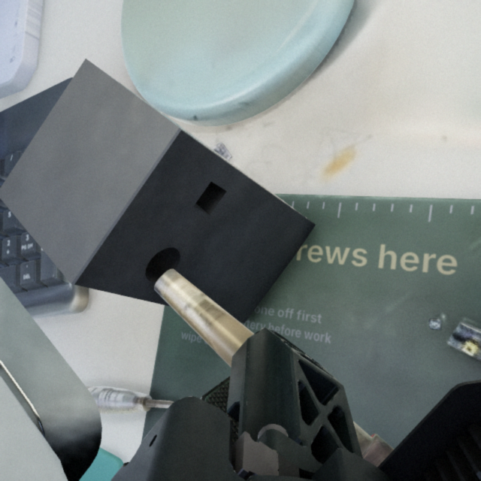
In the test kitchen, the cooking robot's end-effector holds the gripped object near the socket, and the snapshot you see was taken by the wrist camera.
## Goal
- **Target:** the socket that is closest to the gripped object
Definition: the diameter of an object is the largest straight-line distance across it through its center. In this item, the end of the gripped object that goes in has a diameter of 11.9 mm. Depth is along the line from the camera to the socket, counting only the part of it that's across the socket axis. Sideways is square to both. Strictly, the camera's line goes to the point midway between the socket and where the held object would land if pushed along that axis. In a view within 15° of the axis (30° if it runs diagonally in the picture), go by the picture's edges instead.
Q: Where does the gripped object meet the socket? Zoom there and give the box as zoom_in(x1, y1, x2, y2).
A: zoom_in(90, 210, 280, 400)
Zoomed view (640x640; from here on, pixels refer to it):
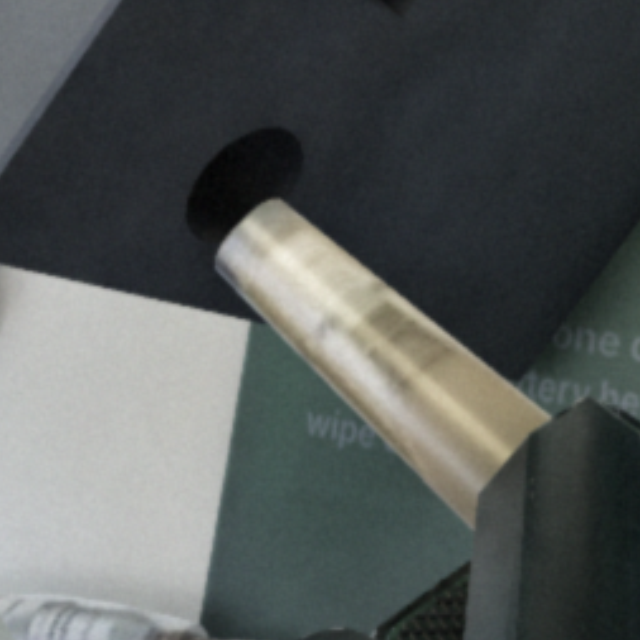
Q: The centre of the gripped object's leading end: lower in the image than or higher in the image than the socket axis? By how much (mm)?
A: lower, 3 mm
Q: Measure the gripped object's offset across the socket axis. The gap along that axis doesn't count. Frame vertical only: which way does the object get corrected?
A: Toward the top
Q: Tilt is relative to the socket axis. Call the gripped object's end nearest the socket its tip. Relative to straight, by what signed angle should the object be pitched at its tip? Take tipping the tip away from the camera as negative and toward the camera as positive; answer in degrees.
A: -18°
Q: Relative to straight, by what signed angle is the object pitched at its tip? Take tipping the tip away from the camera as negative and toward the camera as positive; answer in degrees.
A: +18°
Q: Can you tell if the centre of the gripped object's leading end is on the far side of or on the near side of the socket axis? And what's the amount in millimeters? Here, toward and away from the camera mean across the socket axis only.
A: near side, 5 mm
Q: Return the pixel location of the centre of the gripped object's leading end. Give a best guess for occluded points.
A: (246, 233)
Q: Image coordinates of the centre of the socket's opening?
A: (245, 186)
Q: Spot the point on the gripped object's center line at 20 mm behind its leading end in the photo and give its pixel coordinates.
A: (400, 371)
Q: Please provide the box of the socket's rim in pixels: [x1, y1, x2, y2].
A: [186, 127, 302, 243]
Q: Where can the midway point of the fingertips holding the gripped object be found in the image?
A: (566, 501)
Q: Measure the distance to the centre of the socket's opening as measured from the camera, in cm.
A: 18.5 cm
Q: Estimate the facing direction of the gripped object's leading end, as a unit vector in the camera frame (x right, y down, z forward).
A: [-0.74, -0.63, 0.23]
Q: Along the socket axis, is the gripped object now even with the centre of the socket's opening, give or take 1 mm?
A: no
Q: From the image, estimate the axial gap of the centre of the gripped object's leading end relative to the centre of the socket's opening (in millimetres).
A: 8 mm
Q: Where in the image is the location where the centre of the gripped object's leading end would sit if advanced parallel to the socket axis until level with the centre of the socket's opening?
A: (201, 188)
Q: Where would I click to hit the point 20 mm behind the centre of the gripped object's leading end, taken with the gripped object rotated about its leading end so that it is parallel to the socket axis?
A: (375, 363)
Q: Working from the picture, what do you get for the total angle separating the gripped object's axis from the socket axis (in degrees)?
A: 19 degrees
